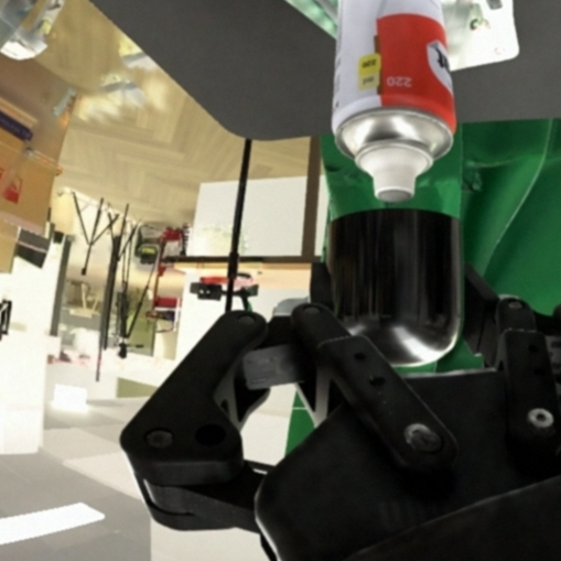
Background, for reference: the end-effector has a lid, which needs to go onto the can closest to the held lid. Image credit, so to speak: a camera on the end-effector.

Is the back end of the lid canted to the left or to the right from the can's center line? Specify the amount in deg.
right, 1 degree
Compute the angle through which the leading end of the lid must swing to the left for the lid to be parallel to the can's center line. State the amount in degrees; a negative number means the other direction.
-1
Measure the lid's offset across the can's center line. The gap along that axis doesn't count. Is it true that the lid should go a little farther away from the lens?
No
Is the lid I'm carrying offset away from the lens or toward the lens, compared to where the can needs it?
It's offset away from the lens.
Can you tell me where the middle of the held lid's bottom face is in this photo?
(395, 229)
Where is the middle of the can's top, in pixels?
(394, 196)
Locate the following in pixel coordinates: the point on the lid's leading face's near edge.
(395, 207)
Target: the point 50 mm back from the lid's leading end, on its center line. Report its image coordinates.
(393, 358)
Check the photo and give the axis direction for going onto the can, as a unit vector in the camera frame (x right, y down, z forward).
[0.06, -0.95, 0.30]
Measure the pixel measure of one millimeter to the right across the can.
2.5
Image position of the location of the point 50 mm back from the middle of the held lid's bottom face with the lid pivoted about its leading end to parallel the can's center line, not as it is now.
(391, 358)
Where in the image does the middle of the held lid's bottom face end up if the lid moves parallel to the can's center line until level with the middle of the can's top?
(395, 198)
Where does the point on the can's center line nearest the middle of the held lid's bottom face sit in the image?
(394, 227)
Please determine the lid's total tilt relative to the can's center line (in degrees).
1 degree
